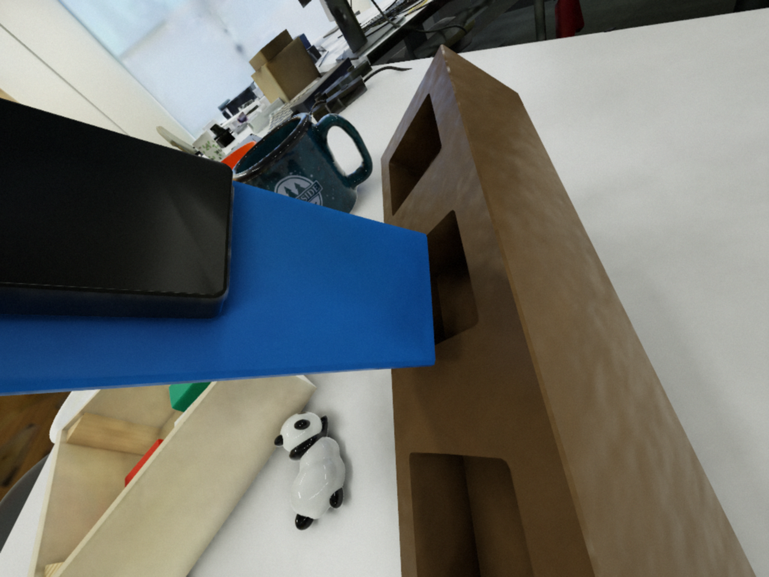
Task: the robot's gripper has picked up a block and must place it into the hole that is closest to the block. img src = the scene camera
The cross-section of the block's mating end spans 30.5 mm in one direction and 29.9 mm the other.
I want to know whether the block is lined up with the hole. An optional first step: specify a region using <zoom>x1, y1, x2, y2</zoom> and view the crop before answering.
<zoom>170, 100, 610, 540</zoom>
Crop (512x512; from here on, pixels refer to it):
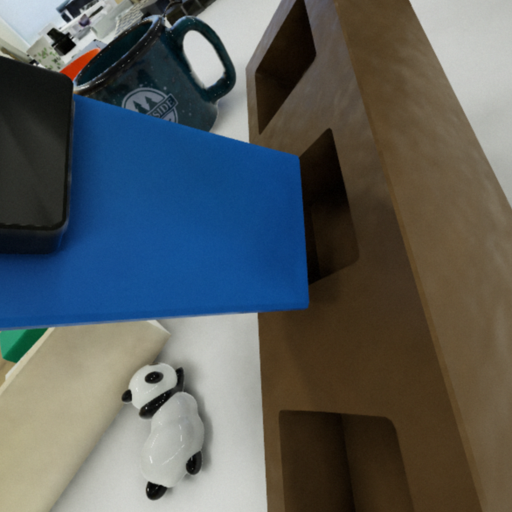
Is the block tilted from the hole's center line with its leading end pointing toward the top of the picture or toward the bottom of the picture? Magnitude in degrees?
4° up
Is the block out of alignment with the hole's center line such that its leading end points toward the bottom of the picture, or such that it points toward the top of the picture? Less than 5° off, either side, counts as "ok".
ok
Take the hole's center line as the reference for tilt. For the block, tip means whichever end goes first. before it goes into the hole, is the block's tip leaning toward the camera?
no
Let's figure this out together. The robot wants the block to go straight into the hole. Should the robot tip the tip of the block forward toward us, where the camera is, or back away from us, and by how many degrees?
Forward toward us, 9 degrees.
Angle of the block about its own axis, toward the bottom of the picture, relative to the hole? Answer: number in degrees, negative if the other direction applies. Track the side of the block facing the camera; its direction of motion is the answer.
+14
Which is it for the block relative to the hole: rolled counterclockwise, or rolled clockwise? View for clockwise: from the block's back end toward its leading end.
Clockwise
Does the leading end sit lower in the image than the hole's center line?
Yes
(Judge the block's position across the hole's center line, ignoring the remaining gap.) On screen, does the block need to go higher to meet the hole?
Yes
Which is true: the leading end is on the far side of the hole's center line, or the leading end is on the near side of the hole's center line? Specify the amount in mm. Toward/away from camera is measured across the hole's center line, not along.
4.2 mm to the near side
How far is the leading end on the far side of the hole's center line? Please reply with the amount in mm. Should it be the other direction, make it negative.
-4.2
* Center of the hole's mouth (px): (299, 218)
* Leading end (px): (260, 238)
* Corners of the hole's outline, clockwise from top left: (331, 121), (360, 259), (270, 304), (263, 195)
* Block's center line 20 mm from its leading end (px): (174, 230)
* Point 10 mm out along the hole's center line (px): (263, 211)
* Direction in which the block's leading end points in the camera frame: [0.84, 0.10, 0.53]
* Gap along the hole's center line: 11.6 mm
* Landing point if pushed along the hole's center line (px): (303, 245)
